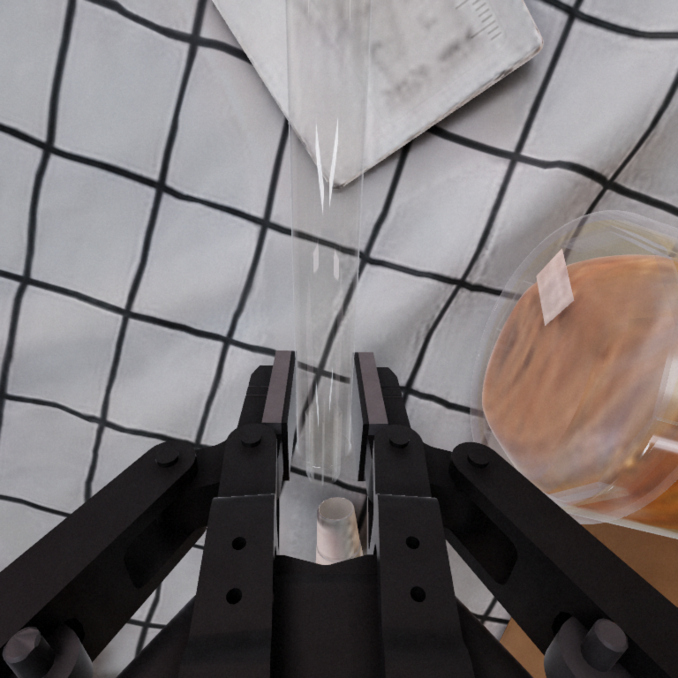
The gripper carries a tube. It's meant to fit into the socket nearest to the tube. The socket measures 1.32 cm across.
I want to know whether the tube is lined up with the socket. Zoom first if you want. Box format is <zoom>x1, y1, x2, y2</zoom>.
<zoom>250, 330, 500, 580</zoom>
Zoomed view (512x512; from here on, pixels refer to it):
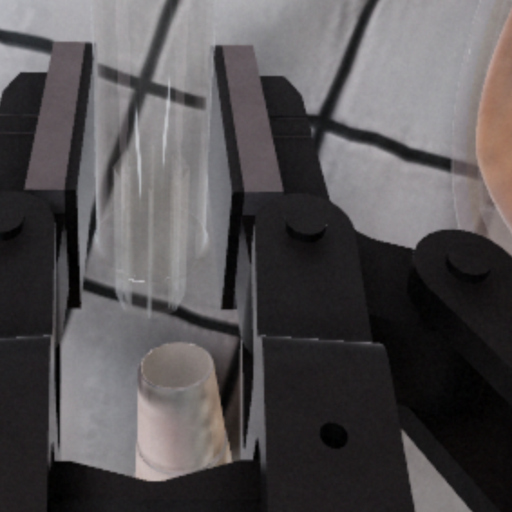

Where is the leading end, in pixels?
(150, 292)

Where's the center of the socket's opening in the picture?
(175, 364)

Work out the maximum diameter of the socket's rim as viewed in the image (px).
68

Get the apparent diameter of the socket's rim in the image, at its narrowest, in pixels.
44

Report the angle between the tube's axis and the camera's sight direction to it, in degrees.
44

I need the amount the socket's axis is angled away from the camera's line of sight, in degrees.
52

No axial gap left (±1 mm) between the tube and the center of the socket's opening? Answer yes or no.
no

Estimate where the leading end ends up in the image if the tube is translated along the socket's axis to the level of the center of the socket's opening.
(157, 375)

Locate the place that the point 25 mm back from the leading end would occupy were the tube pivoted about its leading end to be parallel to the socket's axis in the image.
(139, 170)

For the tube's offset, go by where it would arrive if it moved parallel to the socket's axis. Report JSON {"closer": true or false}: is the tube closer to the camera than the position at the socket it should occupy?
{"closer": true}

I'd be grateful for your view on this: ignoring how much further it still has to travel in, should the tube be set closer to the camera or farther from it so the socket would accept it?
farther

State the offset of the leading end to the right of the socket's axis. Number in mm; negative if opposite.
-4

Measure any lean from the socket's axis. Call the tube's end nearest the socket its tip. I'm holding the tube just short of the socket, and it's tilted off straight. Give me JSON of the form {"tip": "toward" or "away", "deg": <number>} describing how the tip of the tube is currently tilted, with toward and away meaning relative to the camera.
{"tip": "away", "deg": 13}

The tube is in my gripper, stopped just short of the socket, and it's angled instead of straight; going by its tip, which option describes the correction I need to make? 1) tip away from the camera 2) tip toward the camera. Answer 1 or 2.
2

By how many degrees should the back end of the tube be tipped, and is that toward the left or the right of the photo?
4°, toward the left.

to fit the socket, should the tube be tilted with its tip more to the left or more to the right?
right
